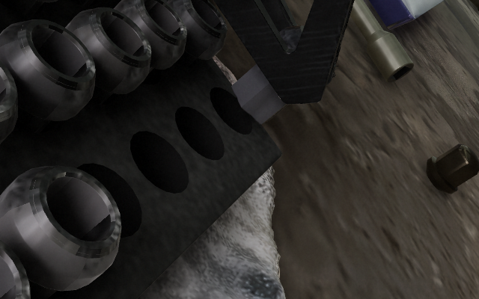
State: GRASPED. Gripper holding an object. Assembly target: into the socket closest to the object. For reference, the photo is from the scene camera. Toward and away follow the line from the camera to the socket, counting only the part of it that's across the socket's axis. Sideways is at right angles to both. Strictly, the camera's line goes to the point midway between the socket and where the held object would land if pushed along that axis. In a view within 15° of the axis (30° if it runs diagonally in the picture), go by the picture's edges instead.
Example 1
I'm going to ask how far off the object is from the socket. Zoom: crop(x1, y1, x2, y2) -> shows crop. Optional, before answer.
crop(180, 60, 290, 170)
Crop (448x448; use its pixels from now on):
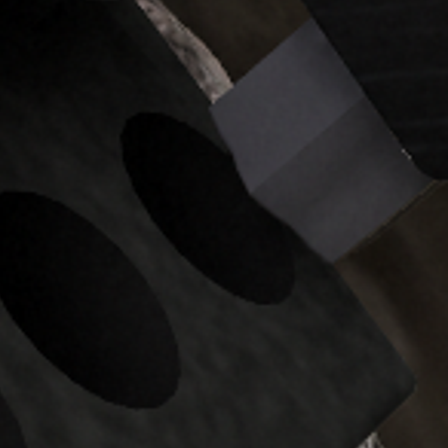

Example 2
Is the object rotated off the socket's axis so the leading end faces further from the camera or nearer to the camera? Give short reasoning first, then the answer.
If it were straight, the object would be seen about 66° from end-on
It's seen about 70° from end-on
Its tail end leans 70 - 66 = 4° further from the camera, so its leading end points nearer to the camera
Answer: nearer

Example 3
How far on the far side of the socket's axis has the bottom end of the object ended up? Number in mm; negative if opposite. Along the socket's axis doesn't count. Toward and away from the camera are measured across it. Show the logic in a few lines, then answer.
Leading end at [285, 180], socket at [208, 208]
Gap along the axis ≈ 5.6 mm
Pushed straight in, it lands at [235, 222]
Its miss has a component of 10.7 px further from the camera
Scale that way ≈ 5.58 px/mm
Offset = 10.7 / 5.58 = 1.9 mm
Answer: 1.9

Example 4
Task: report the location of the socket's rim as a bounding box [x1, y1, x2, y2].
[120, 113, 294, 305]

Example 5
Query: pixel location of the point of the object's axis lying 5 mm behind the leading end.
[332, 141]

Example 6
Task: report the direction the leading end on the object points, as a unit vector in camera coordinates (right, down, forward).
[-0.71, 0.58, 0.39]

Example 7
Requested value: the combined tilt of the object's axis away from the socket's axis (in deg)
5°
